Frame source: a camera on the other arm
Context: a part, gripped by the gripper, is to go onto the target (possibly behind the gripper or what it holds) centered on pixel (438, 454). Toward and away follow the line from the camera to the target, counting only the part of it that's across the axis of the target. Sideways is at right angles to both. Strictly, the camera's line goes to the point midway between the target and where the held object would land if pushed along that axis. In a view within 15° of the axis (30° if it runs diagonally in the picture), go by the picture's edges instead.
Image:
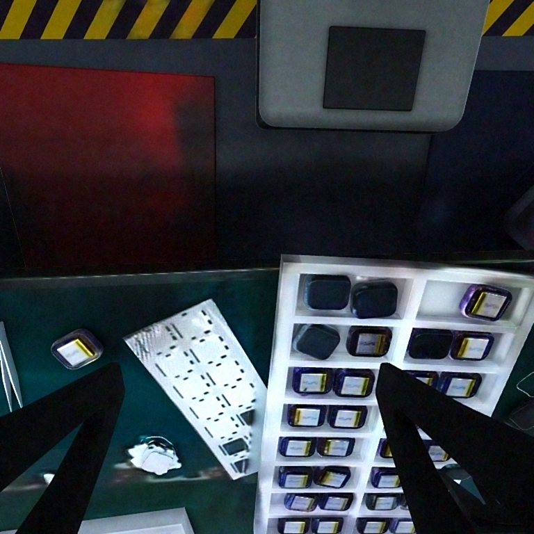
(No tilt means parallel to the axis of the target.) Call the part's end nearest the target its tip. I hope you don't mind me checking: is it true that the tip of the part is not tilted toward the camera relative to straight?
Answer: No

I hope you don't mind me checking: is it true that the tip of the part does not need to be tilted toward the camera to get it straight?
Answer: Yes

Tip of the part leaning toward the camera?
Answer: Yes

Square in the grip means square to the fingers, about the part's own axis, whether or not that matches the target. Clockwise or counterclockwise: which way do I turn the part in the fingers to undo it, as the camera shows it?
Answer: counterclockwise

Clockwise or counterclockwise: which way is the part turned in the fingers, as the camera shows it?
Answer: clockwise

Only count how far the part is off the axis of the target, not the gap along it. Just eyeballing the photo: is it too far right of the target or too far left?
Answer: It's too far right.

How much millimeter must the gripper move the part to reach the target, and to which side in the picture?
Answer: 8 mm to the left

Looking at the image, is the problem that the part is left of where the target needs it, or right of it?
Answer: It's right of it.

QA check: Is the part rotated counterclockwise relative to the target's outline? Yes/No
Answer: No

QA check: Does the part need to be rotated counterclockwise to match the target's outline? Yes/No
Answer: Yes

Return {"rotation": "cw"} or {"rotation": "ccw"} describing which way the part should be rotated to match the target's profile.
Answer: {"rotation": "ccw"}

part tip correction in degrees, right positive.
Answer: -8
